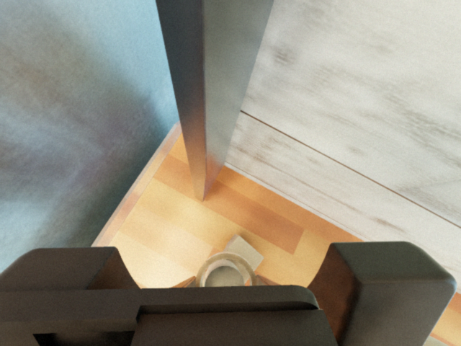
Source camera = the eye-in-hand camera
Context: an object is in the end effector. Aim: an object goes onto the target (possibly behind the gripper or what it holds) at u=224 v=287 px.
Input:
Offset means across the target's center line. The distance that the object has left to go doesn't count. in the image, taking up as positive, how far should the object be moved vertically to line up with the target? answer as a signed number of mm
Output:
-4.4 mm
